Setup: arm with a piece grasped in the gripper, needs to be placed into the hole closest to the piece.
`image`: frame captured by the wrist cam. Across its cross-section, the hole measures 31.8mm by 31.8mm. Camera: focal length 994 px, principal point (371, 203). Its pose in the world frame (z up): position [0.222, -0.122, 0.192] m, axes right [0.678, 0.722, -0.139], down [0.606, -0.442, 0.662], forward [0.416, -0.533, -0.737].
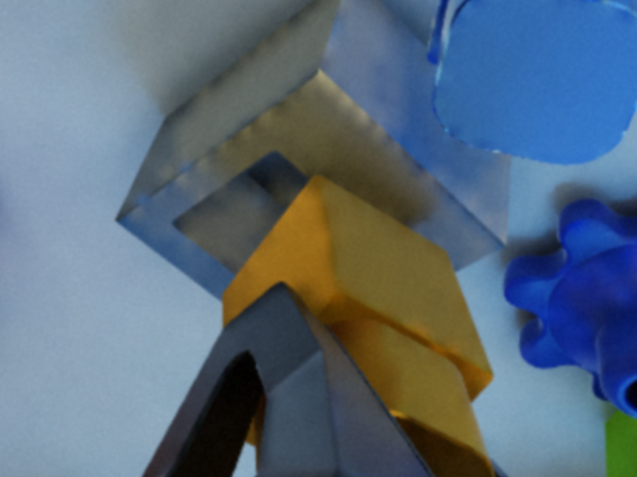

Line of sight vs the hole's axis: 45.7 deg
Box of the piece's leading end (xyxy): [219, 171, 449, 365]
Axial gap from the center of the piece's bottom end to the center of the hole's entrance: 12.5 mm
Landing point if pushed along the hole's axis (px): (345, 228)

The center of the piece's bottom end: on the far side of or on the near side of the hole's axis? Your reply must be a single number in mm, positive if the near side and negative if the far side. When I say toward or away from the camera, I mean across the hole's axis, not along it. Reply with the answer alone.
7.0

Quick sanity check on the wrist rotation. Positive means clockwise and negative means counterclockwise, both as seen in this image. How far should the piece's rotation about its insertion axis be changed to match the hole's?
9.9°

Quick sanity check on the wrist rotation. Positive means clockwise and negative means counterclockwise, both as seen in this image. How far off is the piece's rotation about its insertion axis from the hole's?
-9.9°

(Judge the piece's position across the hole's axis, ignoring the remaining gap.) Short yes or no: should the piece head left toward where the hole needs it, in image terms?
Yes

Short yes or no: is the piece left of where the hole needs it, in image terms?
No

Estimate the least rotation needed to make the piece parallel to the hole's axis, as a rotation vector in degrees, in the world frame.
[20, -1, 0]

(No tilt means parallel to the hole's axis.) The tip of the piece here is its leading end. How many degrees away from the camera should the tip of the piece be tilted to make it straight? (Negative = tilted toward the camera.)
-16.7°
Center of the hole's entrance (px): (278, 236)
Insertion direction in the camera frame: [0.14, -0.66, 0.74]

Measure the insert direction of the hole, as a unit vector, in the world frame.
[0.00, 0.00, -1.00]
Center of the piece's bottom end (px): (335, 274)

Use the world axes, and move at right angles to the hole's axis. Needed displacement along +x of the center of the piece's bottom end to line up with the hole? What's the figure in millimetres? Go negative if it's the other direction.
-6.4

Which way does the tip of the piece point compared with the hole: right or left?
Left

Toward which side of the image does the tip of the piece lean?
Left
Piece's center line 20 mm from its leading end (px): (347, 337)
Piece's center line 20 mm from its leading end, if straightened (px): (315, 357)
